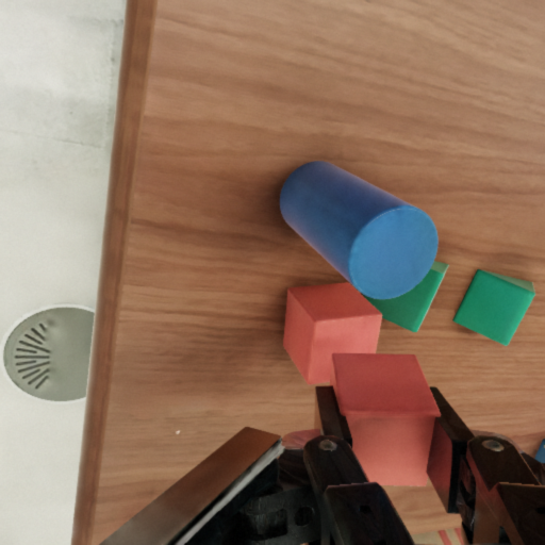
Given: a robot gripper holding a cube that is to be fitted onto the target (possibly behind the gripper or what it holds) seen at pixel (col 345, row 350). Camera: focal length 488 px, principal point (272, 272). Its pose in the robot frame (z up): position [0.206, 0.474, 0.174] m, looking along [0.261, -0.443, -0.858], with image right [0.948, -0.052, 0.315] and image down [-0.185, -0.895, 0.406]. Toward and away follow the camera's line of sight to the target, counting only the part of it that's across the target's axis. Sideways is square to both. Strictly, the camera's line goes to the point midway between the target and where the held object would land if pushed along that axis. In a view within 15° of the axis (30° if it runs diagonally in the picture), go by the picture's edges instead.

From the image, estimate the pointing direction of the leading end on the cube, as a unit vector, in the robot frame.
[0.33, -0.01, -0.94]
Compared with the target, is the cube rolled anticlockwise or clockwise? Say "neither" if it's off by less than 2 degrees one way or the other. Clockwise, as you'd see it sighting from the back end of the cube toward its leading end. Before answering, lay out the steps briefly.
Across its leading end, its midline runs from (328, 386) to (410, 388)
Matched to the target, that would run from (329, 384) to (410, 390)
So it's rolled about 3° anticlockwise
=> anticlockwise
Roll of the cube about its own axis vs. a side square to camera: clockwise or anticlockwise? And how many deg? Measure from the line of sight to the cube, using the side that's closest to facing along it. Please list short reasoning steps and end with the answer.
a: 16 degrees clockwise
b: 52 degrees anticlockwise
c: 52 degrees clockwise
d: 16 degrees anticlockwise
Across its leading end, its midline runs from (328, 386) to (410, 388)
Square to the camera, that would run from (329, 395) to (410, 378)
So it's rolled about 16° clockwise
=> a
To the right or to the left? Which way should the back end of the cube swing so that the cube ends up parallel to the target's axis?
right
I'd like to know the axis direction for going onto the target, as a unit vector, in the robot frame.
[0.00, 0.00, -1.00]
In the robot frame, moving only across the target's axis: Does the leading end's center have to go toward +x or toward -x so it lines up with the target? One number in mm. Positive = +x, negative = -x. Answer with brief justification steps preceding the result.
Move to the right ≈ 1.6 mm, along [0.85, 0.53, 0.00]
Move away from the viewer ≈ 1.0 mm, along [0.53, -0.85, 0.00]
x: 1.6 × 0.85 + 1.0 × 0.53 = 1.9 mm
=> +1.9
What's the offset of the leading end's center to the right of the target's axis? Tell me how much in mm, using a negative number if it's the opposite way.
-1.6
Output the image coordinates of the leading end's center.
(369, 387)
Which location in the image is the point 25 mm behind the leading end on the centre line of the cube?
(382, 439)
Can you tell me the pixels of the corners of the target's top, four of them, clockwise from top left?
(314, 321), (383, 313), (372, 376), (307, 386)
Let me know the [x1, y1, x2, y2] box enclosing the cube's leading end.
[326, 351, 416, 420]
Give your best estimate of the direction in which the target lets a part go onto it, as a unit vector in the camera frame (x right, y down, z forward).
[-0.32, -0.41, 0.86]
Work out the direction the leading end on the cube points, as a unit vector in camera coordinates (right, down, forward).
[0.02, -0.43, 0.90]
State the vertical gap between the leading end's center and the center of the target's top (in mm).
23.2 mm
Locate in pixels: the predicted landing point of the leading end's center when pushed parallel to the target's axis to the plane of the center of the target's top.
(341, 351)
